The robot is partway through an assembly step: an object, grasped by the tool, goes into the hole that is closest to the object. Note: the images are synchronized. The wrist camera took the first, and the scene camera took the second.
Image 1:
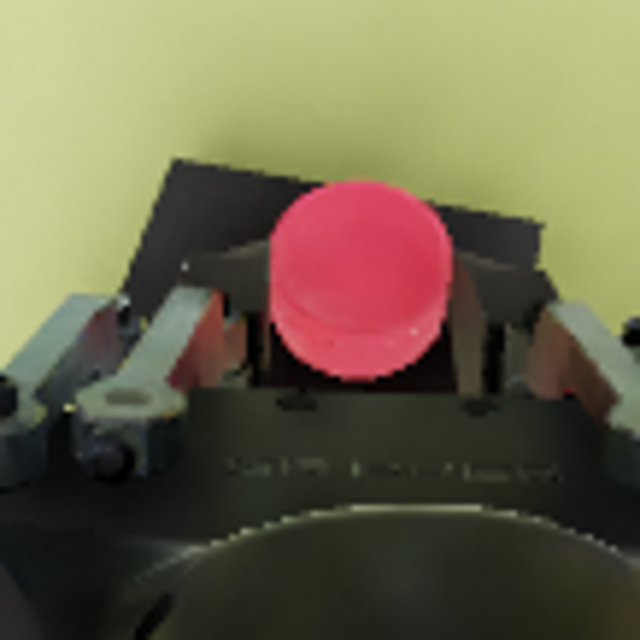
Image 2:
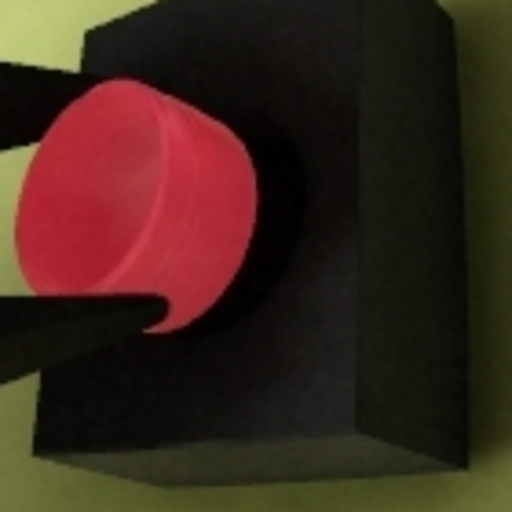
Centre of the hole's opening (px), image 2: (203, 220)
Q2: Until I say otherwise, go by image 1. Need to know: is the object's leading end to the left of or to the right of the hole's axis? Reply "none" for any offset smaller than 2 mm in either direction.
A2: none
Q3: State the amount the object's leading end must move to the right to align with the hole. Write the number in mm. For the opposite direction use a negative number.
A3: -1
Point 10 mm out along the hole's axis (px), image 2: (158, 195)
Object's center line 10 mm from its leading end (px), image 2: (129, 207)
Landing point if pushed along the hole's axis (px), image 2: (187, 231)
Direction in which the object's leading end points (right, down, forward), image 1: [0.02, 0.55, 0.84]
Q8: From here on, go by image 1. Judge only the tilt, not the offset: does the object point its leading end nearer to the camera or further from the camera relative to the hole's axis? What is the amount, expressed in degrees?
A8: 5° further
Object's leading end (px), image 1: (357, 305)
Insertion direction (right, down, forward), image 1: [0.02, 0.62, 0.78]
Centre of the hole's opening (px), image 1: (354, 296)
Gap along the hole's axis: 1 mm
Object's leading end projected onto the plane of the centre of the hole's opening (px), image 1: (357, 310)
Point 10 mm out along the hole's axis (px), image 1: (355, 264)
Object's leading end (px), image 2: (180, 228)
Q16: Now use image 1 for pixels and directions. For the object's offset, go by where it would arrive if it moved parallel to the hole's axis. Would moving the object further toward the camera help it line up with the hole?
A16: No
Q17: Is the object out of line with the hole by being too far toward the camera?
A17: Yes
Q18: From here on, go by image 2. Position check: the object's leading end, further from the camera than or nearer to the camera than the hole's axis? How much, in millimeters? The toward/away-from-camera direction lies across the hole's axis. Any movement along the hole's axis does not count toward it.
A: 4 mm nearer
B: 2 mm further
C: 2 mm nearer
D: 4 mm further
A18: B
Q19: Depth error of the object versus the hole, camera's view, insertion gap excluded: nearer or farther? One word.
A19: farther
